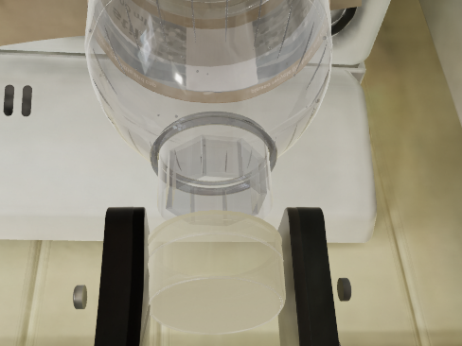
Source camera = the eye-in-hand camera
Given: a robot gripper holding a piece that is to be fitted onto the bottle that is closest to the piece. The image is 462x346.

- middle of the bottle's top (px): (215, 201)
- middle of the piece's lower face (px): (214, 248)
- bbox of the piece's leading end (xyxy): [145, 209, 282, 279]
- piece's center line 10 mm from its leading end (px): (215, 293)
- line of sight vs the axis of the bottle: 57°
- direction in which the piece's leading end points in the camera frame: [-0.04, -0.82, 0.57]
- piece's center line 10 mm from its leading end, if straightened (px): (215, 294)
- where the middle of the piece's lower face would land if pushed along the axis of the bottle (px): (212, 199)
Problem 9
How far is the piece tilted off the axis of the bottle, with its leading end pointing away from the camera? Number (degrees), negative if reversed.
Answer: +3
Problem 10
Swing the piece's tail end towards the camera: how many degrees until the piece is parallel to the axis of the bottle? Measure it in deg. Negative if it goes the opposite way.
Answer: -3
